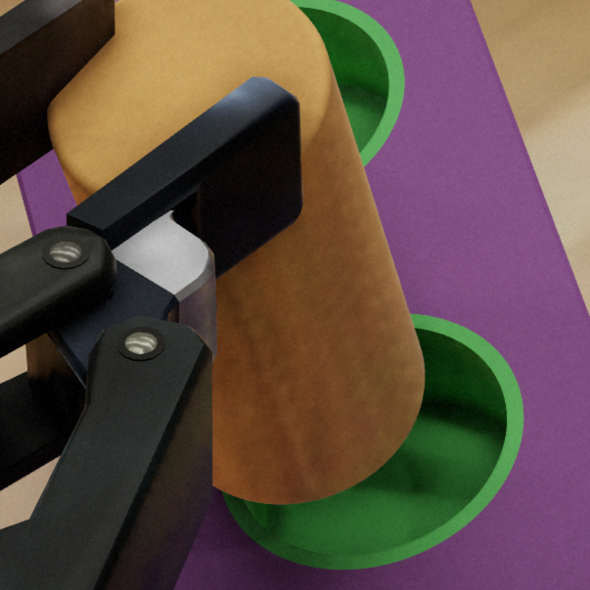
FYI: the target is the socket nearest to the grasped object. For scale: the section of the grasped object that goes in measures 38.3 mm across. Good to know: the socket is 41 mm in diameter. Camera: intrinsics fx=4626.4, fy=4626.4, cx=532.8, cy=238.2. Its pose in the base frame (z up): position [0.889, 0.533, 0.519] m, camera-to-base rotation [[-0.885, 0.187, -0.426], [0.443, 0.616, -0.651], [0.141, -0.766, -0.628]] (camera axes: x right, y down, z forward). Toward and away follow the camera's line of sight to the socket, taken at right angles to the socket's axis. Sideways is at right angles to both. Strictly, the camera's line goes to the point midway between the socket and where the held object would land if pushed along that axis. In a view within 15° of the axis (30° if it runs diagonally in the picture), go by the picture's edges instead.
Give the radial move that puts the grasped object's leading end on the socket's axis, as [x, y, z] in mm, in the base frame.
[-5.8, 6.1, 2.5]
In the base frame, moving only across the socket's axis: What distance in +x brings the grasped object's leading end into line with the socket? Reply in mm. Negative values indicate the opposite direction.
-5.8
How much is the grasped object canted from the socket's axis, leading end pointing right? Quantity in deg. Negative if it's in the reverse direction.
-2
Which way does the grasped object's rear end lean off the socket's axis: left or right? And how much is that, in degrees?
right, 2°
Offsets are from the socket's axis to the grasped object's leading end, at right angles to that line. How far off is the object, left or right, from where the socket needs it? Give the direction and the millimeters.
7.0 mm left
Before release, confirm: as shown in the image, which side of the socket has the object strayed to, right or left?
Left
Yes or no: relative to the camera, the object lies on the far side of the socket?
Yes
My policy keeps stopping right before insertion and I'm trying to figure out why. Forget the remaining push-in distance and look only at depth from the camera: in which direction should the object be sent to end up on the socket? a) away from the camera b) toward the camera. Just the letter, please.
b
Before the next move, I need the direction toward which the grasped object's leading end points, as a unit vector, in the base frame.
[-0.38, -0.13, -0.91]
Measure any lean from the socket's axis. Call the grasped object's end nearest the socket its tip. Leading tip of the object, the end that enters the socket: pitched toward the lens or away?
Away
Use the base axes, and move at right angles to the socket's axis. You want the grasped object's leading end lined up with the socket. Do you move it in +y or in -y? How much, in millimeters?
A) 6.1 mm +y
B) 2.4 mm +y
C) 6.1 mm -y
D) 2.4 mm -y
A
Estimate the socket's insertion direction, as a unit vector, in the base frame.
[-0.40, 0.00, -0.91]
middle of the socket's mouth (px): (370, 438)
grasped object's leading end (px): (296, 392)
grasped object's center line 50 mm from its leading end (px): (224, 198)
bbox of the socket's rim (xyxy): [235, 327, 507, 554]
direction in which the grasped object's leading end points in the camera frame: [0.15, 0.55, 0.82]
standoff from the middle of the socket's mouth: 9.8 mm
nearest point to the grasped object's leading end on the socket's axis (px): (352, 398)
